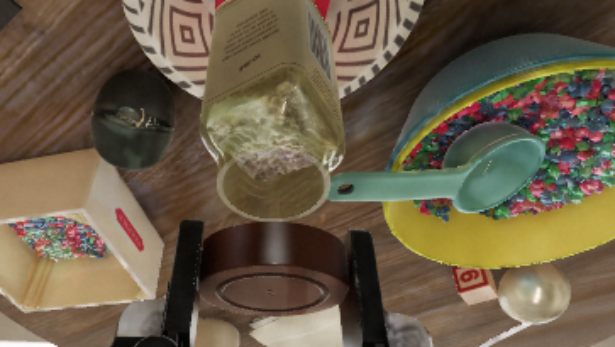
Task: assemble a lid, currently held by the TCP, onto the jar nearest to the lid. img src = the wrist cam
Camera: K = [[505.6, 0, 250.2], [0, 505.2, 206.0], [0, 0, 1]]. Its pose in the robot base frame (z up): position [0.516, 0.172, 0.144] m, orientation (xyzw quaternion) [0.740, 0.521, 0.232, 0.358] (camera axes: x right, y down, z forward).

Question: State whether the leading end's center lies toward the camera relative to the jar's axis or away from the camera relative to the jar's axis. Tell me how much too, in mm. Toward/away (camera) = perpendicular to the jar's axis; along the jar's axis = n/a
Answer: 0 mm

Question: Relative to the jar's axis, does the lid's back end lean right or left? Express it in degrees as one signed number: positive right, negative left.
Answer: -1

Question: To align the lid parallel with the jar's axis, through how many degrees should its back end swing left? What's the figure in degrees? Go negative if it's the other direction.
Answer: -1

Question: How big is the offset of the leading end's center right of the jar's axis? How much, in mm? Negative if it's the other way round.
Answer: 0

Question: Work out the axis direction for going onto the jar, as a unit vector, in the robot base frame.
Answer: [0.00, 0.00, -1.00]

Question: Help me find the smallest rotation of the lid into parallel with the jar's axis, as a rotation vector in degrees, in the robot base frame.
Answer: [-4, -10, 0]

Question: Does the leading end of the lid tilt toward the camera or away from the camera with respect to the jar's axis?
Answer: toward

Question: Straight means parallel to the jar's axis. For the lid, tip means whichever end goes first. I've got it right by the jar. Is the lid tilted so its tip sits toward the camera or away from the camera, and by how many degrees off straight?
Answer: Tip toward the camera, 11°

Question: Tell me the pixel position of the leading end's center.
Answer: (272, 255)

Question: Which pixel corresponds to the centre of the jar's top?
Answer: (273, 187)

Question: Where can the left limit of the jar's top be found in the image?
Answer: (216, 187)

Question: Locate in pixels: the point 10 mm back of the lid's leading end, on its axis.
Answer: (272, 286)

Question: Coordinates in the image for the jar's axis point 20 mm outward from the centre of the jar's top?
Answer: (273, 235)

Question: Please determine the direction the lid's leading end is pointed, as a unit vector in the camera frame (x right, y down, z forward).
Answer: [0.03, -0.87, 0.48]

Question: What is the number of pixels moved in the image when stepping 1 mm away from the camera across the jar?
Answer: 2.0

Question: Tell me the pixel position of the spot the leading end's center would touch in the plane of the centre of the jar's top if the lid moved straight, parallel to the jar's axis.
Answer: (272, 187)

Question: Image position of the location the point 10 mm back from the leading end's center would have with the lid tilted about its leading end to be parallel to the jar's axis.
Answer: (272, 283)
